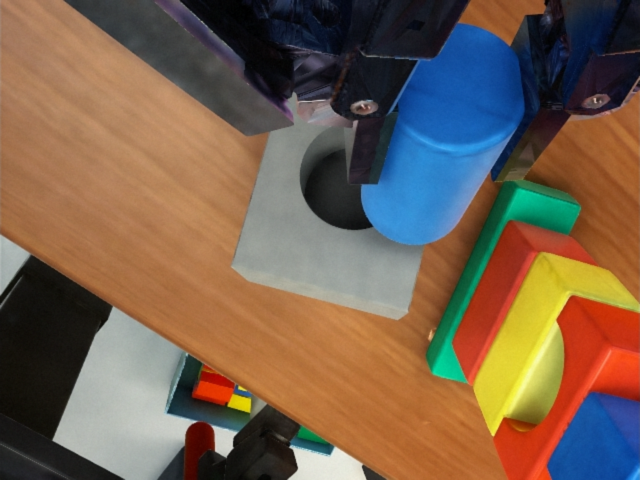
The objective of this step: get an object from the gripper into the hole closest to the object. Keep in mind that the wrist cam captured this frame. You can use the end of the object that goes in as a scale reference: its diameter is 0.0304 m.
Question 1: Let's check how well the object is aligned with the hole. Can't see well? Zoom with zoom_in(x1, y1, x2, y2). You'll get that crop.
zoom_in(220, 30, 610, 420)
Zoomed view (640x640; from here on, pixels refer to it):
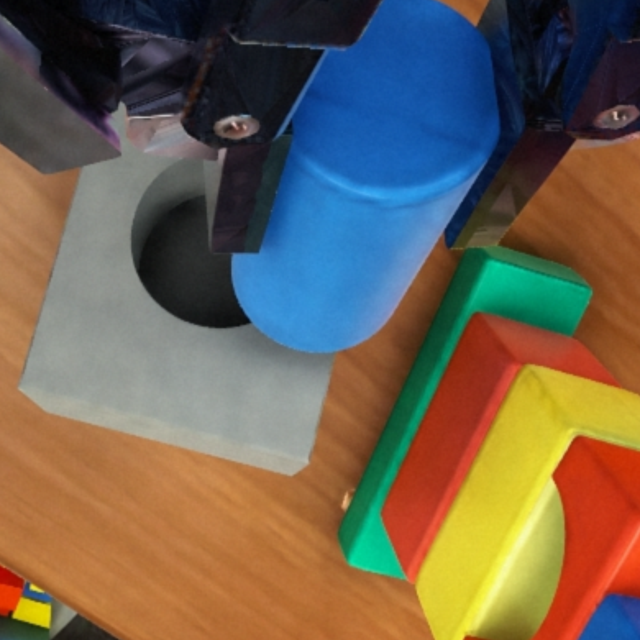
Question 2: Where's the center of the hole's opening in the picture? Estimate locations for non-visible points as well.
(221, 237)
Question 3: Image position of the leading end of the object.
(316, 271)
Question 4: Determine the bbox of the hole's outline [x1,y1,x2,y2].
[130, 149, 312, 328]
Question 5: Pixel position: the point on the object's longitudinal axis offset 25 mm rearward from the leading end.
(341, 211)
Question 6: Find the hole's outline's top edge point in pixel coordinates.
(220, 148)
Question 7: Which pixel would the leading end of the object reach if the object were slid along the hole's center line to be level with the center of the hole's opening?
(314, 276)
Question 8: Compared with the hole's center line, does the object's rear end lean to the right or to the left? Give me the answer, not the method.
Right
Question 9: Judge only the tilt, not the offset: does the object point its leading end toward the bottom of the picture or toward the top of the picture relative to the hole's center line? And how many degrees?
8 degrees down
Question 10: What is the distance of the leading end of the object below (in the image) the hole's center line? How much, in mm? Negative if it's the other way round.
7
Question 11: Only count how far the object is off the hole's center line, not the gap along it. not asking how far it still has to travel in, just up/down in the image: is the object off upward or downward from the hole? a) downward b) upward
a
